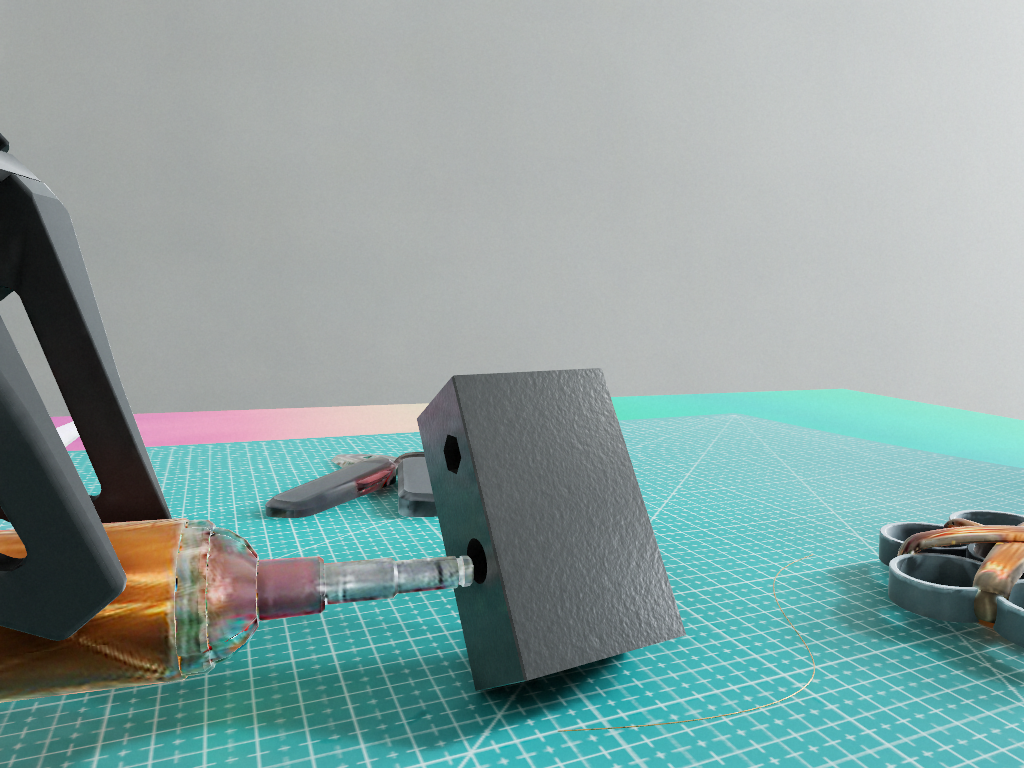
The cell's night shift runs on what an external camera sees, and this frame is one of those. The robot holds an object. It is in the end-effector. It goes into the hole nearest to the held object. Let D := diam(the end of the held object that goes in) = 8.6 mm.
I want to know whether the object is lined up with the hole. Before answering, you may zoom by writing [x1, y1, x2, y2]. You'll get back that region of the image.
[340, 470, 570, 700]
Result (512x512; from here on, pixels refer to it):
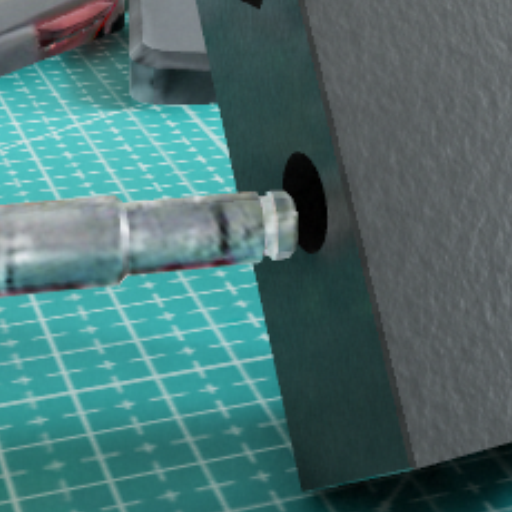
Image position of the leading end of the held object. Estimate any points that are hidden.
(292, 223)
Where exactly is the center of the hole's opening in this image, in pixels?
(304, 202)
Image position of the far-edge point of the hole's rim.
(284, 206)
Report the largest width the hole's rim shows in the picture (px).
103
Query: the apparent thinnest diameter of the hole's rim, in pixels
42
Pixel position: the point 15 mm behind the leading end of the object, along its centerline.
(143, 237)
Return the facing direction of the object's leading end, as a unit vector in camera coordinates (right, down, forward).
[0.96, -0.02, 0.27]
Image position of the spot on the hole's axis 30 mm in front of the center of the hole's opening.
(12, 257)
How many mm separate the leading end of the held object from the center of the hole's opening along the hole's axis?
1 mm
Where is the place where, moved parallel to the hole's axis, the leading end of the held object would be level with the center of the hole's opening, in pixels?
(304, 221)
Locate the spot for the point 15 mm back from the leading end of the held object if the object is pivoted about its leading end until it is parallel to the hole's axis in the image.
(152, 250)
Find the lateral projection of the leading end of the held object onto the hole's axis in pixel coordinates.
(292, 204)
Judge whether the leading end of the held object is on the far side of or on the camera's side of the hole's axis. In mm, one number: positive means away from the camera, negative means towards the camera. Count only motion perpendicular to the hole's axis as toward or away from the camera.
1
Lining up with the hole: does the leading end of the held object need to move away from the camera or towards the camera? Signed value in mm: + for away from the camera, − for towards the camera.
-1
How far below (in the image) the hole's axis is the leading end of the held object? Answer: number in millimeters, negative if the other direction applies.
2
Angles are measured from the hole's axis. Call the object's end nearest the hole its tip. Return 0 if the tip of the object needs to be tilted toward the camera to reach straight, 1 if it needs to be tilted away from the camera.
1
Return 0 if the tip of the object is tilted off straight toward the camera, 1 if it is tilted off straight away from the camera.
0
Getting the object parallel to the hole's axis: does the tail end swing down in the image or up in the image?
down
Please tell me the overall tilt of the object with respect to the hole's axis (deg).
13
